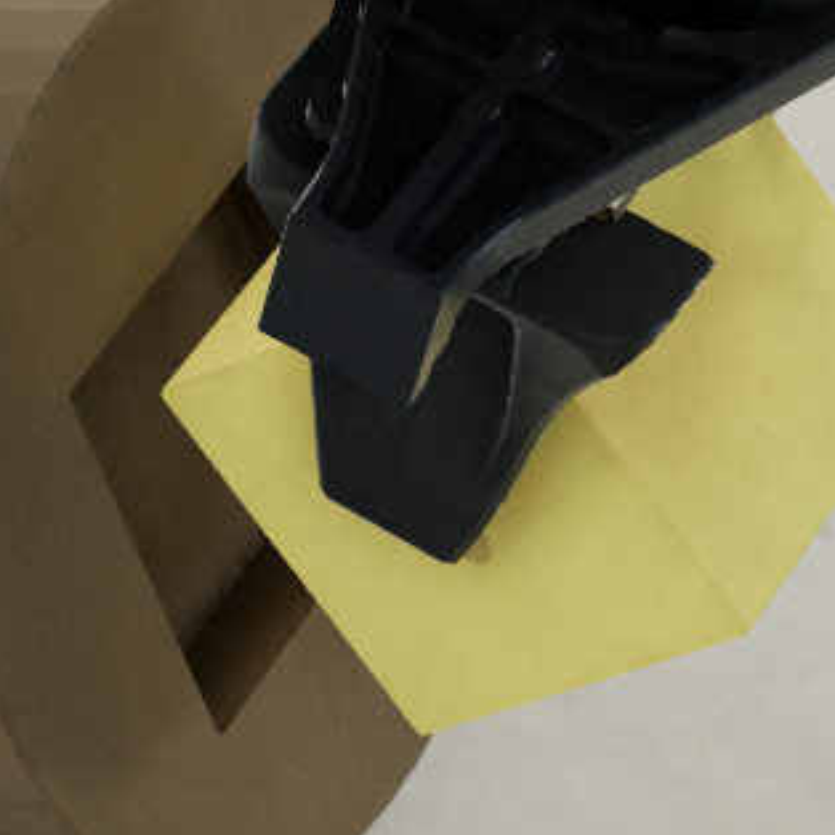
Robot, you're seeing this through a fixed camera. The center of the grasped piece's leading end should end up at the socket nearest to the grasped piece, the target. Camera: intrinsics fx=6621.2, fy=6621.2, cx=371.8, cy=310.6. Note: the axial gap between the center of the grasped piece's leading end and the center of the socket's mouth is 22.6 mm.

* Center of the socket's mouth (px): (253, 422)
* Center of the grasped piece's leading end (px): (394, 430)
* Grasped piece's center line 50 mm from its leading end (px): (661, 331)
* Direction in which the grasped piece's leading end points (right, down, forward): [-0.68, 0.27, 0.69]
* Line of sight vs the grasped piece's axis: 47 deg
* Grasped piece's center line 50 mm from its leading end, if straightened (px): (718, 450)
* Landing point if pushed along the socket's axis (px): (254, 422)
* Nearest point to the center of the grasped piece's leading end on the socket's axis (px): (393, 430)

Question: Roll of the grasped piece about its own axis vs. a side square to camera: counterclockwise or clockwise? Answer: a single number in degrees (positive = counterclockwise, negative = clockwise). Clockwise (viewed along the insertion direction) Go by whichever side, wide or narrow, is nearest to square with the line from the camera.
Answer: 23

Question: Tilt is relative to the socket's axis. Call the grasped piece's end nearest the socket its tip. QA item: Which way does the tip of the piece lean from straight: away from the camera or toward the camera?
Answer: The tip leans 13° away from the camera.

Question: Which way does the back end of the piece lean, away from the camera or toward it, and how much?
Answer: Toward the camera, 13 degrees.

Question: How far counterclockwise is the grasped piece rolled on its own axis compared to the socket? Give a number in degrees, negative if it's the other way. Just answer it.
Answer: -3

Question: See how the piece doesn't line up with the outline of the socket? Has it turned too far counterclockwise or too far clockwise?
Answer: clockwise

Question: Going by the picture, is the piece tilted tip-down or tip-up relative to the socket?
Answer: tip-down

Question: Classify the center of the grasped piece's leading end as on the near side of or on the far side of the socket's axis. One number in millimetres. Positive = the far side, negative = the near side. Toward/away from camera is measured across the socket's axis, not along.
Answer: 0
